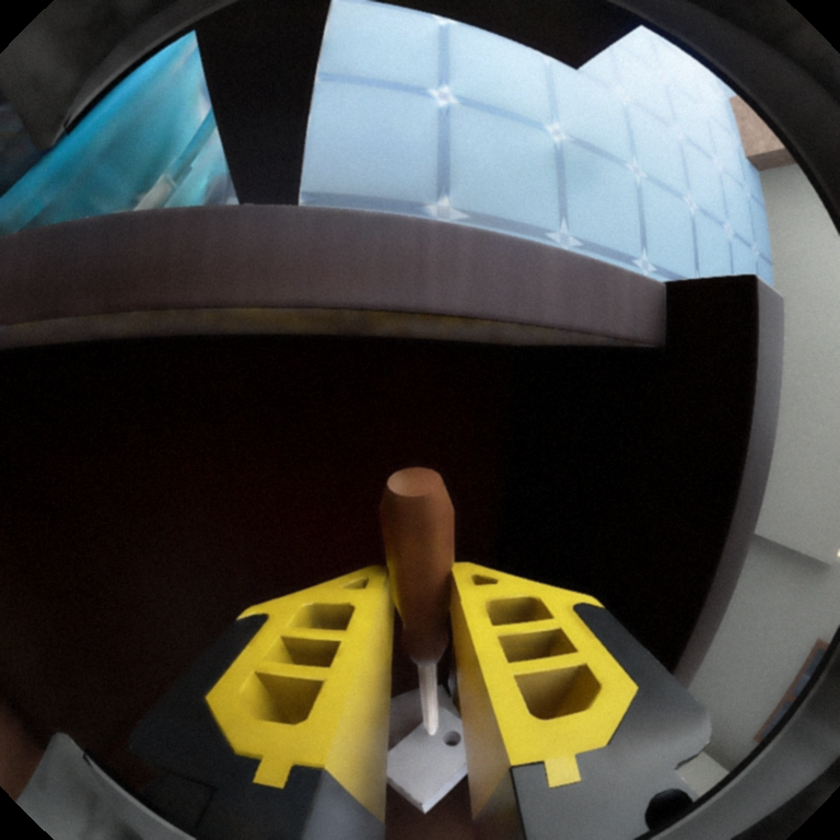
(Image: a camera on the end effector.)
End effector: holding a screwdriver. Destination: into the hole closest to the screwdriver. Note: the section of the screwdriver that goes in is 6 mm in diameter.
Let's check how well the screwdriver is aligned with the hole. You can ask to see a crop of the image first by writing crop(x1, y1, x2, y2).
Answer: crop(390, 670, 500, 780)
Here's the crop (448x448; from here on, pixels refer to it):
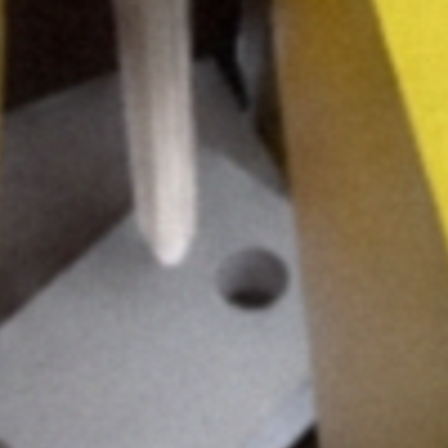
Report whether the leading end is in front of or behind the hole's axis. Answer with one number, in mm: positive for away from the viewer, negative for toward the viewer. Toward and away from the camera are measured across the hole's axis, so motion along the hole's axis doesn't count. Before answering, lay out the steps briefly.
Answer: Leading end at (170, 252), hole at (252, 278)
Gap along the axis ≈ 4.6 mm
Pushed straight in, it lands at (171, 265)
Its miss has a component of 15.5 px away from the viewer
Scale that way ≈ 7.8 px/mm
Offset = 15.5 / 7.8 = 2.0 mm
Final answer: +2.0
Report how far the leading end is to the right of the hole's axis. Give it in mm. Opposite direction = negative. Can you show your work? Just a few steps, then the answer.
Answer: Leading end at (170, 252), hole at (252, 278)
Gap along the axis ≈ 4.6 mm
Pushed straight in, it lands at (171, 265)
Its miss has a component of 80.6 px to the left
Scale that way ≈ 9.27 px/mm
Offset = 80.6 / 9.27 = 8.7 mm
Final answer: -8.7
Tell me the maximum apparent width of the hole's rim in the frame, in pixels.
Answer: 75
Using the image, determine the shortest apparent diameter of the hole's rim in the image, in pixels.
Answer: 63
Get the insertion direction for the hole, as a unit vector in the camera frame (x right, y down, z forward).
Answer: [0.05, 0.92, 0.40]
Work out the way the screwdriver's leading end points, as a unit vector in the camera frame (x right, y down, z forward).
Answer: [0.05, 0.92, 0.39]
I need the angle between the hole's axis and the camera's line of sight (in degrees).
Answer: 19
